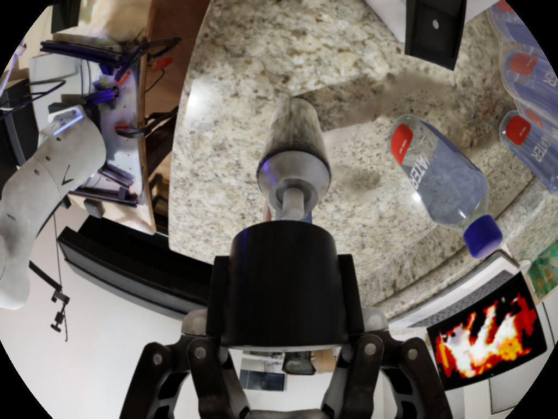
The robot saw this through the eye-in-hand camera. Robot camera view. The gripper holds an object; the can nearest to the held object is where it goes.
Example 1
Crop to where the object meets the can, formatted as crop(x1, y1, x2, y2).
crop(190, 150, 370, 330)
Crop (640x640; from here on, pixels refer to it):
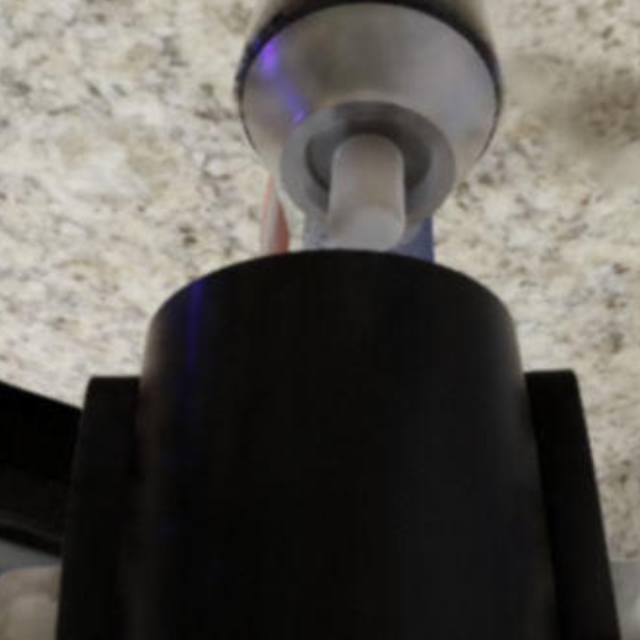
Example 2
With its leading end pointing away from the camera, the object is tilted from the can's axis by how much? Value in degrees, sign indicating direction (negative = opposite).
-6
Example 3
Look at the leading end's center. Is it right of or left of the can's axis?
Left
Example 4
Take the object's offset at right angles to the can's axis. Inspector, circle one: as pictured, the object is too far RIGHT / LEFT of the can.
Left
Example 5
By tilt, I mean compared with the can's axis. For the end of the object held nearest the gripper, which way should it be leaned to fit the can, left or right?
left
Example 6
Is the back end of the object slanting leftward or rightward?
It slants rightward.
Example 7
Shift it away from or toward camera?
Toward
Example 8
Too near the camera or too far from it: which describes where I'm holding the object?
Too far from it.
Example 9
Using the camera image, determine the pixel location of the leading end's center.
[331, 359]
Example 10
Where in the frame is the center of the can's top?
[366, 232]
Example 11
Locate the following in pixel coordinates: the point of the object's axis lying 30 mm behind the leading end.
[335, 571]
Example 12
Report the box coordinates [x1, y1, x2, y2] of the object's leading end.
[145, 247, 515, 433]
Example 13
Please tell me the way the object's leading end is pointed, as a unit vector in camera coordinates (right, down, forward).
[-0.01, -0.76, 0.65]
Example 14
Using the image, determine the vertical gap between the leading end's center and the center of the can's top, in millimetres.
22.2 mm
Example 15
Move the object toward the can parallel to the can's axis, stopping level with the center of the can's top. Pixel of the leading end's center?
[339, 244]
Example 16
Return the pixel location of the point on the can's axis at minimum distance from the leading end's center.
[362, 348]
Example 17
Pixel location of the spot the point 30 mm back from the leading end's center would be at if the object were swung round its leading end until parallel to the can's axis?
[317, 564]
